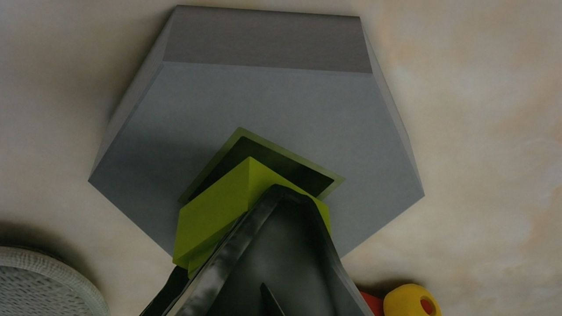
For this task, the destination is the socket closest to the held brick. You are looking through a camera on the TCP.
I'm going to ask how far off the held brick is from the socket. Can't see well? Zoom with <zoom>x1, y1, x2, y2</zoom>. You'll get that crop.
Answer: <zoom>140, 50, 390, 300</zoom>
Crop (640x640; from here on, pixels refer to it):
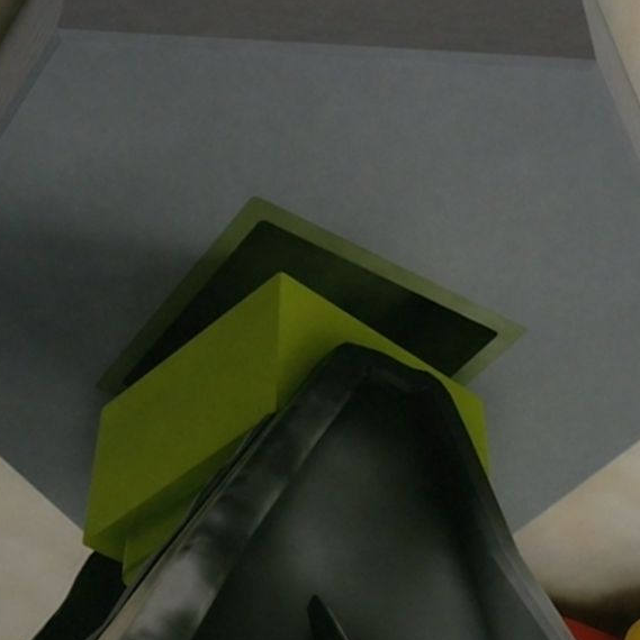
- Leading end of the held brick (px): (292, 402)
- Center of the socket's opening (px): (307, 358)
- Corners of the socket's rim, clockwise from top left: (261, 218), (500, 333), (344, 473), (120, 383)
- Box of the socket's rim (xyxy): [120, 218, 500, 473]
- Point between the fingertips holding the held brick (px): (219, 436)
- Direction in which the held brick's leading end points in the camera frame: [-0.02, -0.72, 0.70]
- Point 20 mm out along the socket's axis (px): (303, 498)
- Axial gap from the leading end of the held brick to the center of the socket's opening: 0.45 cm
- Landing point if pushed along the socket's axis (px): (293, 373)
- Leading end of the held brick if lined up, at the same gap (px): (306, 387)
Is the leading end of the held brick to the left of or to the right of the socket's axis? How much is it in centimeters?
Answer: 0.16 cm left
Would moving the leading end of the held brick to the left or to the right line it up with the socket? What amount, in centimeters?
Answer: 0.16 cm right
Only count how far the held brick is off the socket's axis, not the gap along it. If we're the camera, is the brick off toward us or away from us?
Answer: away from us
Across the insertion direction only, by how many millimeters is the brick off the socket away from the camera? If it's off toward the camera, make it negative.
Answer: +2.8 mm
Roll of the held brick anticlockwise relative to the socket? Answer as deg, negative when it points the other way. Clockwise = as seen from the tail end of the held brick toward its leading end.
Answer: -10
